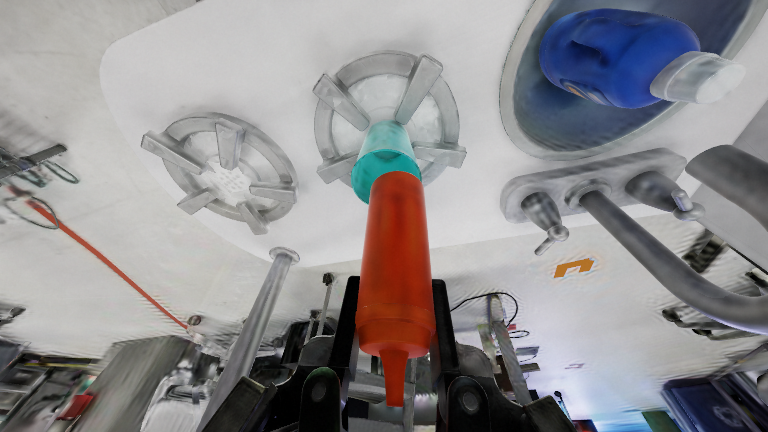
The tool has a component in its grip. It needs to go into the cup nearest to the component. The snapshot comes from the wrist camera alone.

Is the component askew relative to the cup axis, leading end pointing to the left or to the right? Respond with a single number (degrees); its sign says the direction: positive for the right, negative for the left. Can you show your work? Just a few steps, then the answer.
Leading end at (397, 192)
50 mm back along its center line: (395, 254)
If it were straight, that would be at (398, 250)
The difference has a component of 2.7 px to the left
At about 1.95 px/mm, that's 2.7 / 1.95 = 1.4 mm
Its tail end leans asin(1.4 / 50) = 2° that way, so its leading end points to the right
Answer: 2
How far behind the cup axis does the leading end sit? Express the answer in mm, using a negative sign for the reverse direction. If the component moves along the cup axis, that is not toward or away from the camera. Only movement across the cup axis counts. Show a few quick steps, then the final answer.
Leading end at (397, 192), cup at (386, 182)
Gap along the axis ≈ 6.9 mm
Pushed straight in, it lands at (397, 186)
Its miss has a component of 3.6 px away from the viewer
Scale that way ≈ 1.21 px/mm
Offset = 3.6 / 1.21 = 3.0 mm
Answer: 3.0
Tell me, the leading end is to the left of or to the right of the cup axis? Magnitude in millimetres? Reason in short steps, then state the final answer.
Leading end at (397, 192), cup at (386, 182)
Gap along the axis ≈ 6.9 mm
Pushed straight in, it lands at (397, 186)
Its miss has a component of 11.1 px to the right
Scale that way ≈ 1.45 px/mm
Offset = 11.1 / 1.45 = 7.7 mm
Answer: 7.7 mm right
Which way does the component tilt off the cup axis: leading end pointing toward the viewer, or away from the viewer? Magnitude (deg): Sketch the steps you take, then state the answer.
Leading end at (397, 192)
50 mm back along its center line: (395, 254)
If it were straight, that would be at (398, 250)
The difference has a component of 3.8 px away from the viewer
At about 1.23 px/mm, that's 3.8 / 1.23 = 3.1 mm
Its tail end leans asin(3.1 / 50) = 4° that way, so its leading end points toward the viewer
Answer: 4 degrees toward
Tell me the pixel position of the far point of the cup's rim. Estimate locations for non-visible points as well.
(386, 208)
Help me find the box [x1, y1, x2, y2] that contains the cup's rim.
[352, 151, 419, 208]
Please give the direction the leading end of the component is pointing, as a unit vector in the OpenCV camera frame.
[0.05, -0.72, 0.69]
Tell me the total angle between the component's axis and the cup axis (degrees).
4
